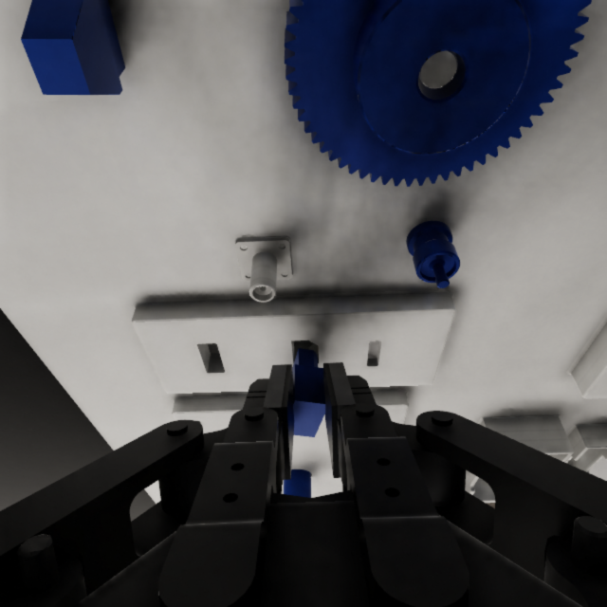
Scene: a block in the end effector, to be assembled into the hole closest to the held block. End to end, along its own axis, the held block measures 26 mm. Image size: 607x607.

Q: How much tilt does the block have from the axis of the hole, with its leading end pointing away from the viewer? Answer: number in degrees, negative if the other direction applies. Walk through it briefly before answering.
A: If it were straight, the block would be seen about 55° from end-on
It's seen about 50° from end-on
Its rear end leans 55 - 50 = 5° toward the viewer, so its leading end points away from the viewer
=> 5

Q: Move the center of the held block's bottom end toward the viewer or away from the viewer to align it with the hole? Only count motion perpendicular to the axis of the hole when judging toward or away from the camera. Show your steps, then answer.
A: Leading end at (303, 363), hole at (305, 355)
Gap along the axis ≈ 1.2 mm
Pushed straight in, it lands at (303, 360)
Its miss has a component of 5.4 px away from the viewer
Scale that way ≈ 1.49 px/mm
Offset = 5.4 / 1.49 = 3.6 mm
=> toward

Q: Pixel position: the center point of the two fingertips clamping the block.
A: (309, 397)

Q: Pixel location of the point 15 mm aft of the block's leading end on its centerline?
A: (304, 394)

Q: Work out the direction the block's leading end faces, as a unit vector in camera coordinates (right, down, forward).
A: [-0.02, -0.67, 0.74]

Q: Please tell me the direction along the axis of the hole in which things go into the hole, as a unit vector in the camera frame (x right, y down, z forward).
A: [-0.01, -0.73, 0.68]
